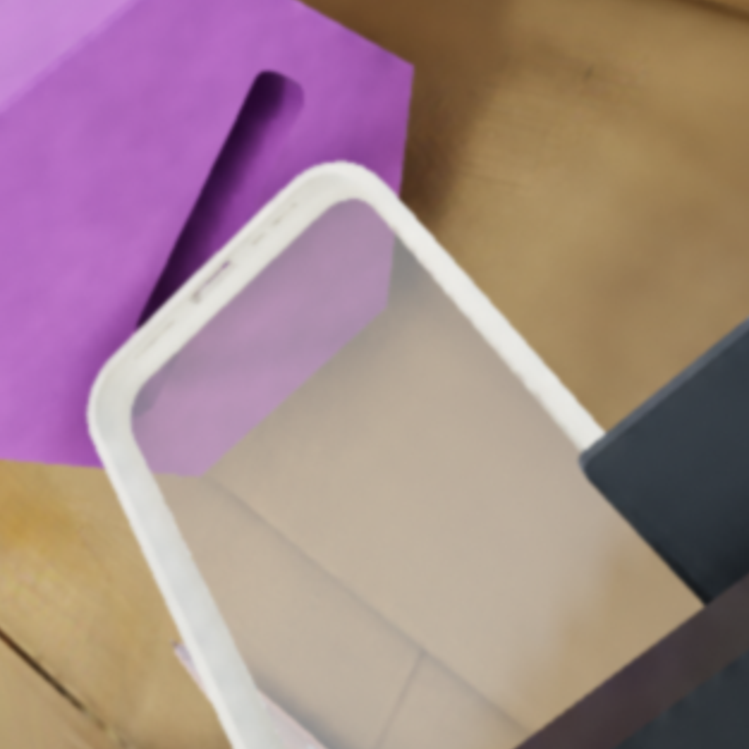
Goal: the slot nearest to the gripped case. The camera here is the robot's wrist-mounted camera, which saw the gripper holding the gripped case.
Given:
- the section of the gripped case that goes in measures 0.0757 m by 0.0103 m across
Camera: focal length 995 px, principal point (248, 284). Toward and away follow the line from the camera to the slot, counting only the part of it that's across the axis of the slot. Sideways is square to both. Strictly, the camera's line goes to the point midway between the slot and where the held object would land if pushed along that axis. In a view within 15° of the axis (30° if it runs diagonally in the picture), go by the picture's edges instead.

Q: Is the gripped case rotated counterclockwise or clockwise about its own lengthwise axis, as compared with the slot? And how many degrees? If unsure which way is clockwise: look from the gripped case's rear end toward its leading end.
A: 13 degrees clockwise

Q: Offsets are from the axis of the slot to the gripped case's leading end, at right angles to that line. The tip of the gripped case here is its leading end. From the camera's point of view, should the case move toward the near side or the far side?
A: Toward the far side.

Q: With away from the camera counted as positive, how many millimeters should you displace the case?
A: 2.9 mm

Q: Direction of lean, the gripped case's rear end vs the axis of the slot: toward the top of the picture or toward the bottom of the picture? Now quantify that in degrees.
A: 13 degrees down

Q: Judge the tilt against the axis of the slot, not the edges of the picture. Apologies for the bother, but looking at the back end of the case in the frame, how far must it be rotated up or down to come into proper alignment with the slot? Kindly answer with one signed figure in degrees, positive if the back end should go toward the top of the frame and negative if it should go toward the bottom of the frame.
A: +13°

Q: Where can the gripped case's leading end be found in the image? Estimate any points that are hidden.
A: (208, 276)

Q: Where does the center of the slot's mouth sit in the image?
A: (200, 253)

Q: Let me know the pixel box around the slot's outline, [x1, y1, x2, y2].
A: [101, 70, 302, 415]

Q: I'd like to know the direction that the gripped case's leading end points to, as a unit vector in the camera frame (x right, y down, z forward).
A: [-0.45, -0.66, 0.60]

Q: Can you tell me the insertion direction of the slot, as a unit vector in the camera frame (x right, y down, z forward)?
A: [-0.54, -0.45, 0.71]

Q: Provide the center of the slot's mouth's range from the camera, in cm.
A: 20.6 cm

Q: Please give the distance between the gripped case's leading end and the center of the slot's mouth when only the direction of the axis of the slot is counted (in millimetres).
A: 9.3

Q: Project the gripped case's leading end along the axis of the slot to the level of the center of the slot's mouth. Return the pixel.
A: (184, 255)

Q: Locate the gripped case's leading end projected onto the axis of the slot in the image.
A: (223, 274)
